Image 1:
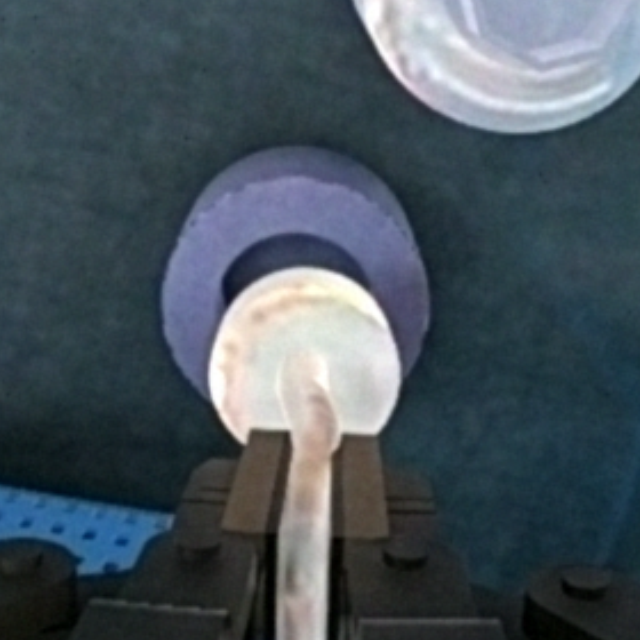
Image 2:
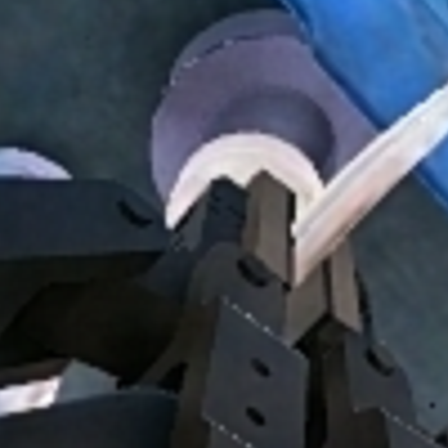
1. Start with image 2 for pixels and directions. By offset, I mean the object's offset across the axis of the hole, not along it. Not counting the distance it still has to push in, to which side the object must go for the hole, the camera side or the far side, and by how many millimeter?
To the camera side, 1.1 mm.
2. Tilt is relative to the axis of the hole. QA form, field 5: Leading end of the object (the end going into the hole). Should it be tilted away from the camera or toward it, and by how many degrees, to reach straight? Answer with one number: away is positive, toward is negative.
4°
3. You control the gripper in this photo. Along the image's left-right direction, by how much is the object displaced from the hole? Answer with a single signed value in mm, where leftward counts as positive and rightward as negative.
+3.5 mm
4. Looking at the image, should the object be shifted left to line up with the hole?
No
